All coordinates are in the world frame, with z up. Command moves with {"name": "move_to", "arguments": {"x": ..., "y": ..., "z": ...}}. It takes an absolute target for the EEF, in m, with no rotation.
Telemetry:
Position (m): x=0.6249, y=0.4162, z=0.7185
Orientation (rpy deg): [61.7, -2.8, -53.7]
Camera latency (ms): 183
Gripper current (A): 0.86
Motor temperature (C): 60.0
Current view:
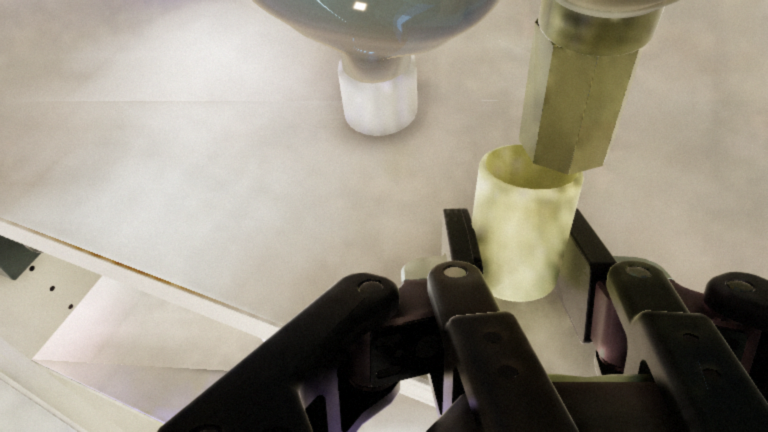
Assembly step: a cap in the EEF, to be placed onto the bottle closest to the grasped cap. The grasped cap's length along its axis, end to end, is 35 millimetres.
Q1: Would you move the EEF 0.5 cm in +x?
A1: {"name": "move_to", "arguments": {"x": 0.6299, "y": 0.4162, "z": 0.7185}}
